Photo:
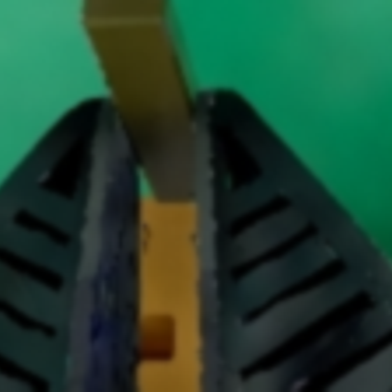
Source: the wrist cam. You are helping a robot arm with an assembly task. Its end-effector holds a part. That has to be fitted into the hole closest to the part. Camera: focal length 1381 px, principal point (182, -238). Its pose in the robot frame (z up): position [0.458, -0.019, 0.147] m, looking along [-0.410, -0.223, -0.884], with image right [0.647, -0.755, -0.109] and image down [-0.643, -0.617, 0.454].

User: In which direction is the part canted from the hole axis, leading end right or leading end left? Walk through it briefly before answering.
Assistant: Leading end at (189, 184)
20 mm back along its center line: (148, 70)
If it were straight, that would be at (157, 102)
The difference has a component of 10.2 px left
At about 13.47 px/mm, that's 10.2 / 13.47 = 0.8 mm
Its back end leans asin(0.8 / 20) = 2° that way, so its leading end points right
So: Right
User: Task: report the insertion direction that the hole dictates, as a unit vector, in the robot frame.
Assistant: [-0.62, -0.62, -0.49]
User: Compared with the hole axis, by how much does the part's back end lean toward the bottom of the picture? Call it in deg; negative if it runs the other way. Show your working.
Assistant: Leading end at (189, 184)
20 mm back along its center line: (148, 70)
If it were straight, that would be at (157, 102)
The difference has a component of 33.3 px toward the top of the picture
At about 13.07 px/mm, that's 33.3 / 13.07 = 2.5 mm
Its back end leans asin(2.5 / 20) = 7° that way, so its leading end points toward the bottom of the picture
So: -7
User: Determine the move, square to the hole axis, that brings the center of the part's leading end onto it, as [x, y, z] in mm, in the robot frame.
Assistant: [-7.8, 2.3, 6.9]
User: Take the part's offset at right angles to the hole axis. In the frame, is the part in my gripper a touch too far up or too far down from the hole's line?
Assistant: up
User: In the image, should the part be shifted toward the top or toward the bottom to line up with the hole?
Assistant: Toward the bottom
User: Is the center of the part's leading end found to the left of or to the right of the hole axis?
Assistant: Right
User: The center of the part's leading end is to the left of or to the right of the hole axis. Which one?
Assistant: Right
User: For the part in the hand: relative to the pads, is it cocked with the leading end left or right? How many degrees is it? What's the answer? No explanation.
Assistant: 1° right
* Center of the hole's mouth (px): (139, 337)
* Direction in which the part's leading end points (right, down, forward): [0.16, 0.65, 0.74]
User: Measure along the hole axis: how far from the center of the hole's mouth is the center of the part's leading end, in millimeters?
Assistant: Unclear from nearly end-on: roughly 20 to 35 mm. A side view would help.
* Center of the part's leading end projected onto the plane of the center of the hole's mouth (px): (216, 255)
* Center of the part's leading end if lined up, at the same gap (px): (98, 278)
